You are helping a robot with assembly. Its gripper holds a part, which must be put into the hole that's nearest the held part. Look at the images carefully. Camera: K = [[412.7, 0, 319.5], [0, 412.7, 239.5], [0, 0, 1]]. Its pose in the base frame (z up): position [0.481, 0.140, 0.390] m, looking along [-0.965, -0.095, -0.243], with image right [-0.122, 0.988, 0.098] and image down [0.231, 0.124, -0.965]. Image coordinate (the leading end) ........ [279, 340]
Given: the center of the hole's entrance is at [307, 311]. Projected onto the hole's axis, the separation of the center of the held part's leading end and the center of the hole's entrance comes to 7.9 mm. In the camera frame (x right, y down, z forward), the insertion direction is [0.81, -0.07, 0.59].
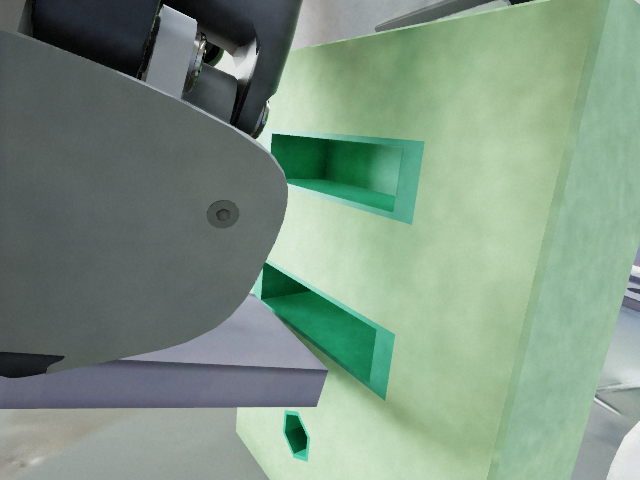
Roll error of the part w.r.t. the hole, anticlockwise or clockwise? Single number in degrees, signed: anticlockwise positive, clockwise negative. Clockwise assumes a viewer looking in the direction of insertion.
0

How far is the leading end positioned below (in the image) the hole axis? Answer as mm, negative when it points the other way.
6.0

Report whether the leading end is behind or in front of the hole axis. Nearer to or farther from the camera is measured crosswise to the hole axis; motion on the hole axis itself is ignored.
behind

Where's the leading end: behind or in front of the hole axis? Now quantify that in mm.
behind, 4.3 mm

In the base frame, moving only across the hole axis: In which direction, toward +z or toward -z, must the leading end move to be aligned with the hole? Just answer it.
+z

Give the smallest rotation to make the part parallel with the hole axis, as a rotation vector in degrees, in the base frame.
[10, 9, 7]

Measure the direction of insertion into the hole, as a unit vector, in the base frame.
[-0.68, 0.73, 0.00]

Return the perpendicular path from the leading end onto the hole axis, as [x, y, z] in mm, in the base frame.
[0.5, 0.5, 7.3]

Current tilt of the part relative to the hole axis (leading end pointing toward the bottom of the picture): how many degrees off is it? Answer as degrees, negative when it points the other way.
16

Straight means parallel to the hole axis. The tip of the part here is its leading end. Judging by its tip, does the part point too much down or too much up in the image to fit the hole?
down

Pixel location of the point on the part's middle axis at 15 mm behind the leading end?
[227, 336]

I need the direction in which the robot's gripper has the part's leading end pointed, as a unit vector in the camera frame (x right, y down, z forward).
[0.83, 0.20, 0.53]

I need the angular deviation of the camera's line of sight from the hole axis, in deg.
57°

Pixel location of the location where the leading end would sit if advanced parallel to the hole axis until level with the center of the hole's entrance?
[303, 334]

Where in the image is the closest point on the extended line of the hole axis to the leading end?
[283, 316]
